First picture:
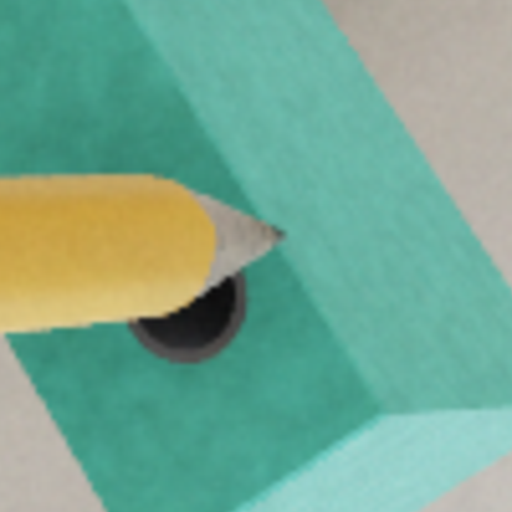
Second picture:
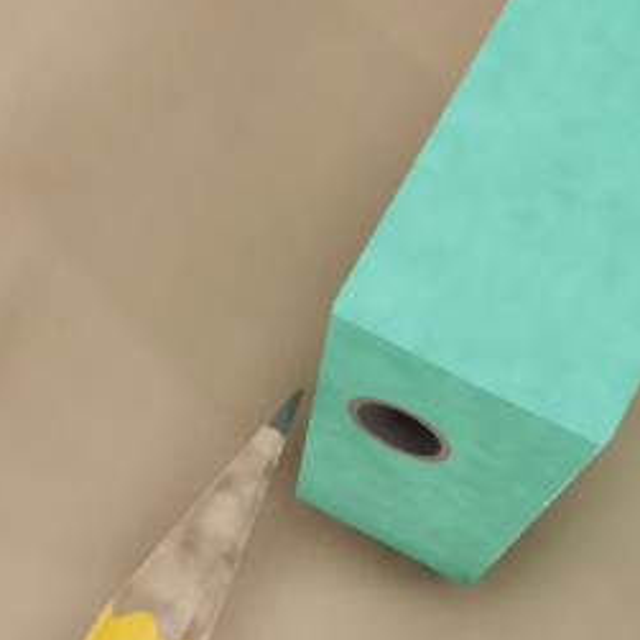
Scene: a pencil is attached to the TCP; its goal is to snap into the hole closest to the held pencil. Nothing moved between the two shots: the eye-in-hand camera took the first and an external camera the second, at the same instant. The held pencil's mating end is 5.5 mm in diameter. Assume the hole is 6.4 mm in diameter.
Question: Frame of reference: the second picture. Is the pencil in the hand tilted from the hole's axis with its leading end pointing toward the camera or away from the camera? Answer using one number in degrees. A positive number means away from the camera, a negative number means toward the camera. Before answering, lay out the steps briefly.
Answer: Leading end at (300, 389)
10 mm back along its center line: (228, 509)
If it were straight, that would be at (229, 513)
The difference has a component of 2.1 px toward the camera
At about 3.74 px/mm, that's 2.1 / 3.74 = 0.6 mm
Its rear end leans asin(0.6 / 10) = 3° that way, so its leading end points away from the camera
So: 3
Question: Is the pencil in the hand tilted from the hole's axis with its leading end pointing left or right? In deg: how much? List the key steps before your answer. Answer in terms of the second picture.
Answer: Leading end at (300, 389)
10 mm back along its center line: (228, 509)
If it were straight, that would be at (229, 513)
The difference has a component of 2.9 px left
At about 14.91 px/mm, that's 2.9 / 14.91 = 0.2 mm
Its rear end leans asin(0.2 / 10) = 1° that way, so its leading end points right
So: right, 1°
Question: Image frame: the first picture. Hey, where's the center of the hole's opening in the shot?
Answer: (183, 294)
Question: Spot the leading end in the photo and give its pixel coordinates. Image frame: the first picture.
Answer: (281, 235)
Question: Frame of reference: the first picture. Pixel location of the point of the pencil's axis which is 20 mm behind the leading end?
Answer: (150, 244)
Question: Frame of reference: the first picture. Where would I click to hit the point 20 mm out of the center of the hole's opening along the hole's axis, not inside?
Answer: (30, 292)
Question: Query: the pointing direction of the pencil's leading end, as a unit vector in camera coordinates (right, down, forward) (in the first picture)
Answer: [0.52, 0.10, 0.85]
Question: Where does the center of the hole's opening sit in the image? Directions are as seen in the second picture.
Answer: (398, 430)
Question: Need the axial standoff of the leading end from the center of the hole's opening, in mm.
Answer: 0.8 mm
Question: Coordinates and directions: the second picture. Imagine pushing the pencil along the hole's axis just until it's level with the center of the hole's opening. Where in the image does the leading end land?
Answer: (306, 379)
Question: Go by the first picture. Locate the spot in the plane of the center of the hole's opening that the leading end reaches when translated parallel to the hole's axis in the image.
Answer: (287, 236)
